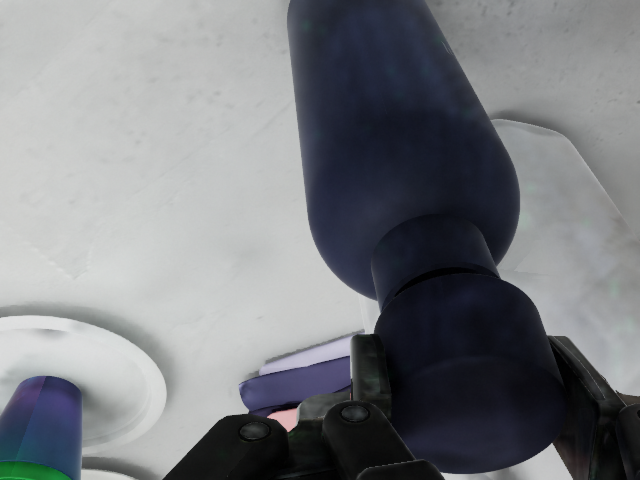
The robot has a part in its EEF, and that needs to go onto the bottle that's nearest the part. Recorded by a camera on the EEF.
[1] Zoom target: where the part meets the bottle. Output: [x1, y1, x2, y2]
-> [320, 140, 640, 460]
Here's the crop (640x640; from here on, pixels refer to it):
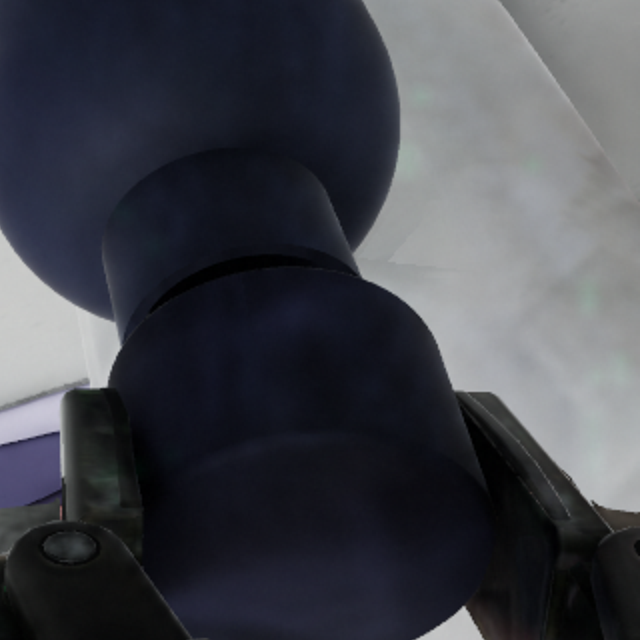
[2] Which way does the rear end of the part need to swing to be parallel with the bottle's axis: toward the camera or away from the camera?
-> away
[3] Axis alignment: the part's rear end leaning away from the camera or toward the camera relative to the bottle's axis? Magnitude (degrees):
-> 4° toward
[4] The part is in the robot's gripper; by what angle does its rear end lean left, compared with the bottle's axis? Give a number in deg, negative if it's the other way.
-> 5
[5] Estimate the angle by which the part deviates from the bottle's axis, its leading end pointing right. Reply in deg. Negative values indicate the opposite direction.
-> 5
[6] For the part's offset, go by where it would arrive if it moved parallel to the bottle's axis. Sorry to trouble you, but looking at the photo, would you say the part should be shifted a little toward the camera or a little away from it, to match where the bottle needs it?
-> away
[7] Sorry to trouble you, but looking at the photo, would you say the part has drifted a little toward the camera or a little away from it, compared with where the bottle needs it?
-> toward
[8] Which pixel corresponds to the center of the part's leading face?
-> [271, 387]
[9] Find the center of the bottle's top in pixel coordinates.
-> [247, 336]
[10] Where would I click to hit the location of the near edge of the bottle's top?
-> [219, 250]
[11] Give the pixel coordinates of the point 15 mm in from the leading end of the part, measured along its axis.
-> [289, 478]
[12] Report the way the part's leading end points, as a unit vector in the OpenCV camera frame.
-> [0.02, -0.62, 0.79]
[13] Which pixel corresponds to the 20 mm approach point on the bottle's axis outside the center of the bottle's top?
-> [280, 445]
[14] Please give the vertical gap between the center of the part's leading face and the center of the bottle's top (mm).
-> 19.1
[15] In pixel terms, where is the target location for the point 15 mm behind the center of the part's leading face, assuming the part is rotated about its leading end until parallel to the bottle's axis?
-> [300, 482]
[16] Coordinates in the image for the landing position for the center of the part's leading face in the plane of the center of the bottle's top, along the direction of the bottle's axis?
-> [238, 283]
